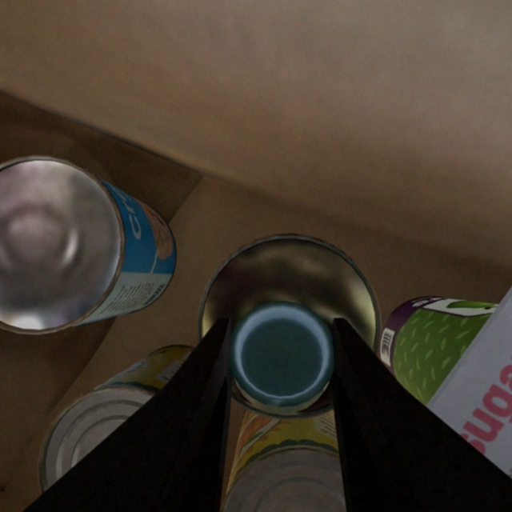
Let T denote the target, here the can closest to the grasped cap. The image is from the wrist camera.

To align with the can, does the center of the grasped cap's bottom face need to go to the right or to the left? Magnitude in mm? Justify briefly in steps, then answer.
Leading end at (281, 361), can at (288, 325)
Gap along the axis ≈ 11.6 mm
Pushed straight on, it lands at (280, 354)
Its miss has a component of 7.6 px to the left
Scale that way ≈ 3.23 px/mm
Offset = 7.6 / 3.23 = 2.4 mm
=> 2.4 mm right

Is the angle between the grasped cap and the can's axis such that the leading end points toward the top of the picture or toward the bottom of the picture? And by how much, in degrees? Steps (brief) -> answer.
Leading end at (281, 361)
10 mm back along its center line: (281, 351)
If it were straight, that would be at (282, 369)
The difference has a component of 16.9 px toward the top of the picture
At about 3.9 px/mm, that's 16.9 / 3.9 = 4.3 mm
Its back end leans asin(4.3 / 10) = 25° that way, so its leading end points toward the bottom of the picture
=> 25° down

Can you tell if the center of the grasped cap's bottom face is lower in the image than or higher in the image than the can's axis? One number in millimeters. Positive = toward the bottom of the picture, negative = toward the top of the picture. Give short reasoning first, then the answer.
Leading end at (281, 361), can at (288, 325)
Gap along the axis ≈ 11.6 mm
Pushed straight on, it lands at (280, 354)
Its miss has a component of 29.2 px toward the bottom of the picture
Scale that way ≈ 3.26 px/mm
Offset = 29.2 / 3.26 = 9.0 mm
=> 9.0

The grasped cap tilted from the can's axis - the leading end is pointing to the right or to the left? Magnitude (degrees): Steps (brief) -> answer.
Leading end at (281, 361)
10 mm back along its center line: (281, 351)
If it were straight, that would be at (282, 369)
The difference has a component of 0.2 px to the left
At about 3.86 px/mm, that's 0.2 / 3.86 = 0.1 mm
Its back end leans asin(0.1 / 10) = 1° that way, so its leading end points to the right
=> 1° right

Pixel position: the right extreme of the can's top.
(376, 325)

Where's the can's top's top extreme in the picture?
(287, 238)

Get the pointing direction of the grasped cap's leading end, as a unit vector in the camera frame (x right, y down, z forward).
[0.04, 0.48, 0.88]

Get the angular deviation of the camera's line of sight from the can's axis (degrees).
7

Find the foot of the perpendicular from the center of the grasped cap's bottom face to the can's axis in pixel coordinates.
(289, 329)
